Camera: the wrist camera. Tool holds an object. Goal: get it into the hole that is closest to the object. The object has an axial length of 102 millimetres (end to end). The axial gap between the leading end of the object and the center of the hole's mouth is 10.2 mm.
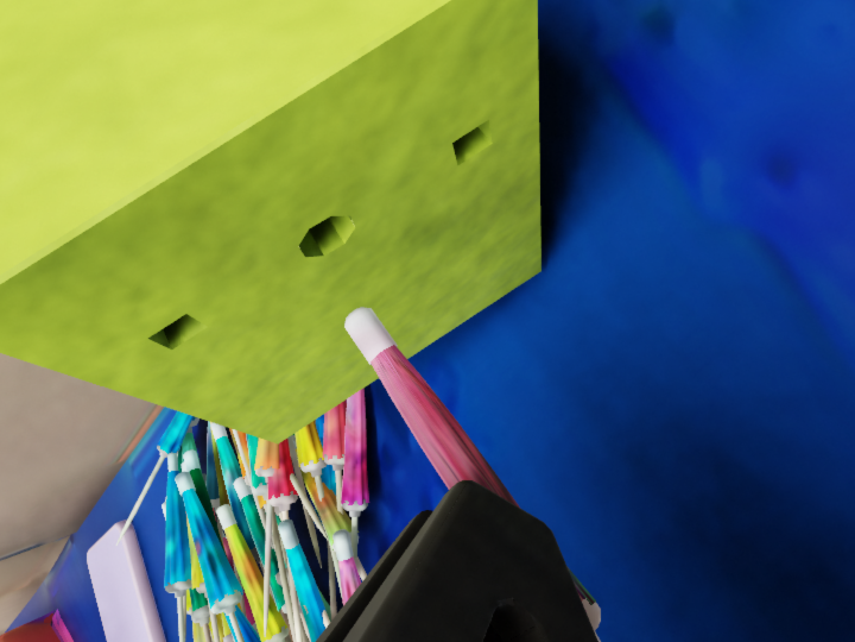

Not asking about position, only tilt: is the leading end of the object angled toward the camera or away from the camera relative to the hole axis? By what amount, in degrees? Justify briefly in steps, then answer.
Leading end at x=354, y=313
20 mm back along its center line: x=428, y=419
If it were straight, that would be at x=420, y=422
The difference has a component of 2.6 px away from the camera
At about 1.56 px/mm, that's 2.6 / 1.56 = 1.7 mm
Its back end leans asin(1.7 / 20) = 5° that way, so its leading end points toward the camera
=> 5 deg toward
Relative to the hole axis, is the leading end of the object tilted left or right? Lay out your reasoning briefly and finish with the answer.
Leading end at x=354, y=313
20 mm back along its center line: x=428, y=419
If it were straight, that would be at x=420, y=422
The difference has a component of 8.2 px right
At about 6.95 px/mm, that's 8.2 / 6.95 = 1.2 mm
Its back end leans asin(1.2 / 20) = 3° that way, so its leading end points left
=> Left
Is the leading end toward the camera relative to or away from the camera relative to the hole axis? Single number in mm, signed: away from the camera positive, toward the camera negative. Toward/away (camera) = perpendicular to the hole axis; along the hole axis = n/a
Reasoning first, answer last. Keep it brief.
Leading end at x=354, y=313, hole at x=327, y=236
Gap along the axis ≈ 10.2 mm
Pushed straight in, it lands at x=325, y=264
Its miss has a component of 22.6 px away from the camera
Scale that way ≈ 3.15 px/mm
Offset = 22.6 / 3.15 = 7.2 mm
=> 7.2
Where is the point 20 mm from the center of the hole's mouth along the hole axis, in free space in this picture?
x=392, y=340
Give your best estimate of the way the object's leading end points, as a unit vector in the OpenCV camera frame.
[-0.57, -0.75, 0.35]
